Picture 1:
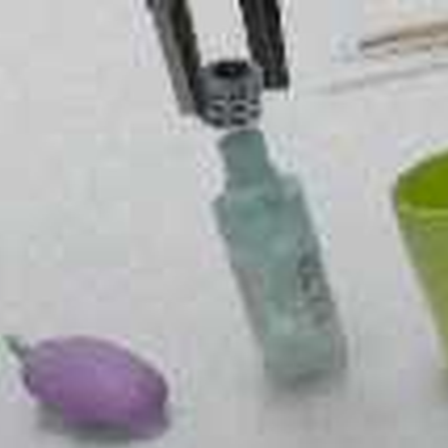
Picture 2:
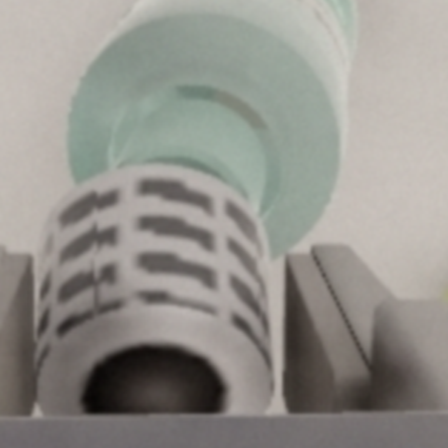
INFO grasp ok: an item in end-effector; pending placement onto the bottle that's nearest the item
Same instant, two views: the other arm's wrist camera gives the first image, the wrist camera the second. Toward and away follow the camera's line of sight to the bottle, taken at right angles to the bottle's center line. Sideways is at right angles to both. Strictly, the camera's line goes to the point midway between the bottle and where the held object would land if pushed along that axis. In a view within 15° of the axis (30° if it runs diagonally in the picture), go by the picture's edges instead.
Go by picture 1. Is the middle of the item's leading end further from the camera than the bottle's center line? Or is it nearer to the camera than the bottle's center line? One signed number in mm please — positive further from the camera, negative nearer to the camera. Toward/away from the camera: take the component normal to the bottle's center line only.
-1
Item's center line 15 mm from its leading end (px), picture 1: (231, 85)
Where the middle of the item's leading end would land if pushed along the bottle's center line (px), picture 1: (237, 137)

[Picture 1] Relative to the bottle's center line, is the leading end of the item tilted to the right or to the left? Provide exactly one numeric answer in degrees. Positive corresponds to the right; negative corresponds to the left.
-14

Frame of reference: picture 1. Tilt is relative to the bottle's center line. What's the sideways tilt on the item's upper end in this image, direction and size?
Right, 14°
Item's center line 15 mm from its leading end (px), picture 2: (154, 343)
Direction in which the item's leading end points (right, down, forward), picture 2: [-0.05, -0.64, 0.77]
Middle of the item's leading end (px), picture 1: (230, 114)

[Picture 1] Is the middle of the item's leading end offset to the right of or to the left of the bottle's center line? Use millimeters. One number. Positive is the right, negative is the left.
-1
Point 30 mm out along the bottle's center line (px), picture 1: (221, 77)
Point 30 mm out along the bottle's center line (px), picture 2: (136, 319)
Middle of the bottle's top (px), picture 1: (239, 137)
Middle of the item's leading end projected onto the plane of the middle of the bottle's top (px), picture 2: (167, 222)

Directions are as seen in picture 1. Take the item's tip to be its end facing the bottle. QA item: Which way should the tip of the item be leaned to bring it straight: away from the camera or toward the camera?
The tip should be leaned 13° toward the camera.
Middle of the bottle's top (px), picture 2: (174, 221)
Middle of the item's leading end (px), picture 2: (153, 258)

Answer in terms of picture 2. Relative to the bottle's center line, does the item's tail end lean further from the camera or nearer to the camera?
Further

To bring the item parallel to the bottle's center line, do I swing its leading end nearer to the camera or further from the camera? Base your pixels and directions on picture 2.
Further
